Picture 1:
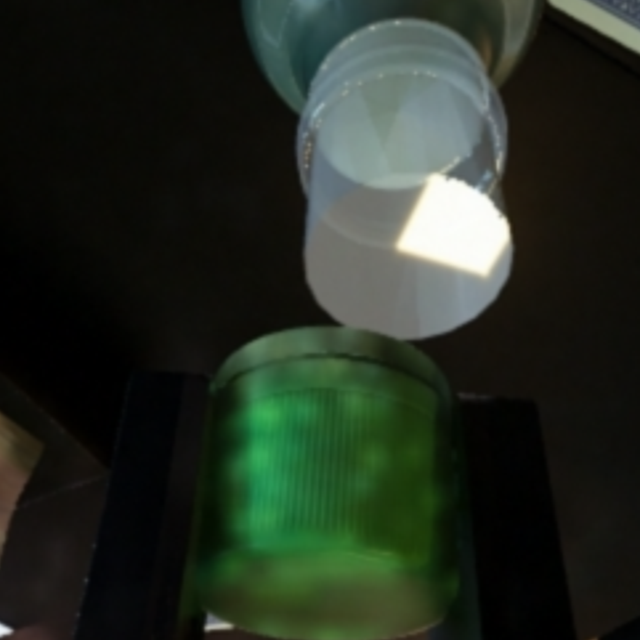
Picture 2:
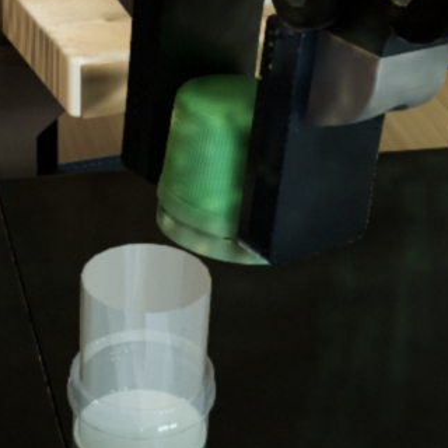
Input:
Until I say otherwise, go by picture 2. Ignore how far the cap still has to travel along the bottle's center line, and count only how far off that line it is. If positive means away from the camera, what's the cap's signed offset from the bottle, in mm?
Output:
+2.6 mm

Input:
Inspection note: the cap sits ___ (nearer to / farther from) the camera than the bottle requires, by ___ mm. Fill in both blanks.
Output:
Farther from, 2.6 mm

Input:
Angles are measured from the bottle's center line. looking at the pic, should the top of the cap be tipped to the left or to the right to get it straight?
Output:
left

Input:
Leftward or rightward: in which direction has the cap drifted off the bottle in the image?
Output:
Rightward

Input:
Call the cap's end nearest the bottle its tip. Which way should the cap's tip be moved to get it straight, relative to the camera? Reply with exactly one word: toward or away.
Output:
away

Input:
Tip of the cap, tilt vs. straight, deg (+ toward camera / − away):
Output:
5.4°

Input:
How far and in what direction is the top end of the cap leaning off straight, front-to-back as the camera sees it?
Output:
5.4° away from the camera
